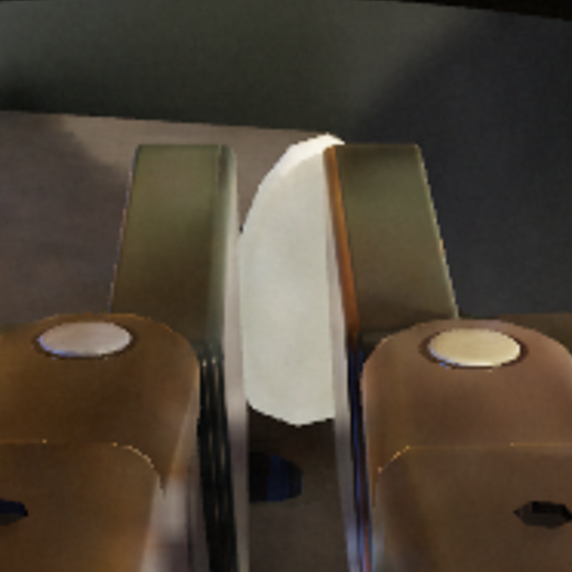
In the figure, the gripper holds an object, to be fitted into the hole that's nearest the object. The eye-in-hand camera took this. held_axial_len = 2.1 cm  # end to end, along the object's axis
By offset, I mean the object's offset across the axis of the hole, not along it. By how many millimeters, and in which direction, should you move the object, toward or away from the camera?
3 mm toward the camera
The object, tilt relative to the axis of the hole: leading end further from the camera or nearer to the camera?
nearer
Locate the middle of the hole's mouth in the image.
(184, 473)
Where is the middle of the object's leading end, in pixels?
(296, 424)
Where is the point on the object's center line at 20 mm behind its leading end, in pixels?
(326, 146)
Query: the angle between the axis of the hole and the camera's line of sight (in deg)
62 deg
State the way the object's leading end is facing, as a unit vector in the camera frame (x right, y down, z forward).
[-0.10, 0.98, 0.19]
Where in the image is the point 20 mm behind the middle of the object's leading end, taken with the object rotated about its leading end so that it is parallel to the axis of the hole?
(327, 158)
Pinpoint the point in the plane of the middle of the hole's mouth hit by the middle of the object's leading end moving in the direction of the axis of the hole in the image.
(292, 460)
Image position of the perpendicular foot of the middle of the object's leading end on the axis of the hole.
(188, 435)
